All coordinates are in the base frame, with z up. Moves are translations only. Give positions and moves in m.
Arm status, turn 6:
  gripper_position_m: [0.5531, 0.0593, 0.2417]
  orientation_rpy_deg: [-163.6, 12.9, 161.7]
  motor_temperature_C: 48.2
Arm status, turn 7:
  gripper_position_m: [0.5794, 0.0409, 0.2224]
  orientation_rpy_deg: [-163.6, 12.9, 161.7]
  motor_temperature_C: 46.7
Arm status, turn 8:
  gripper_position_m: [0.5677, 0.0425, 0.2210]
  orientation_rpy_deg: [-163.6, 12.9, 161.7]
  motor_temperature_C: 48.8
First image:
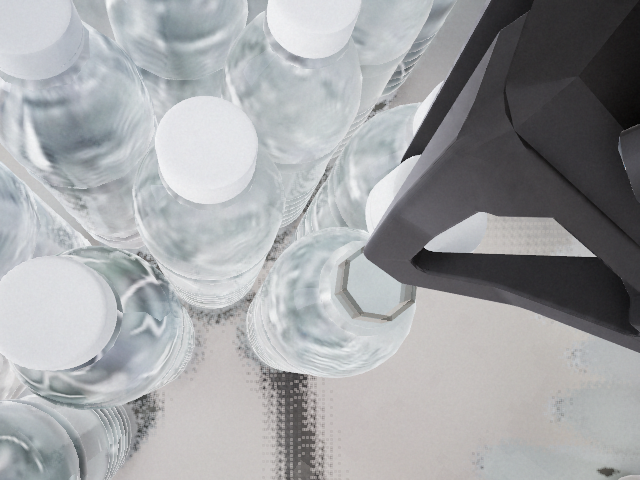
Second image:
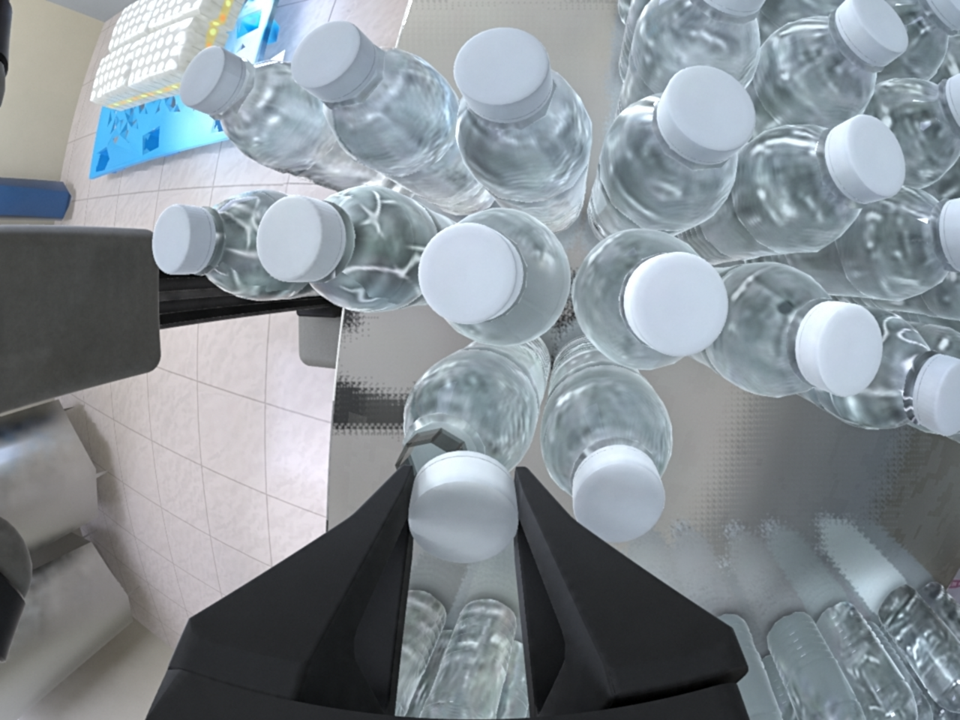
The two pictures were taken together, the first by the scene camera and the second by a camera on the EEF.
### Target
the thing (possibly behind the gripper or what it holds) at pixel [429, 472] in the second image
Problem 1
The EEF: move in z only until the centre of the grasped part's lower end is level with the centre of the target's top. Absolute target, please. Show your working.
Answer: Now at [0.5677, 0.0425, 0.2210]
Move by [0.0000, 0.0000, -0.0134]
x: 0.5677 + 0.0000 = 0.5677
y: 0.0425 + 0.0000 = 0.0425
z: 0.2210 - 0.0134 = 0.2076
Answer: [0.5677, 0.0425, 0.2076]
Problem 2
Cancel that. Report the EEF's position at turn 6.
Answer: [0.5531, 0.0593, 0.2417]
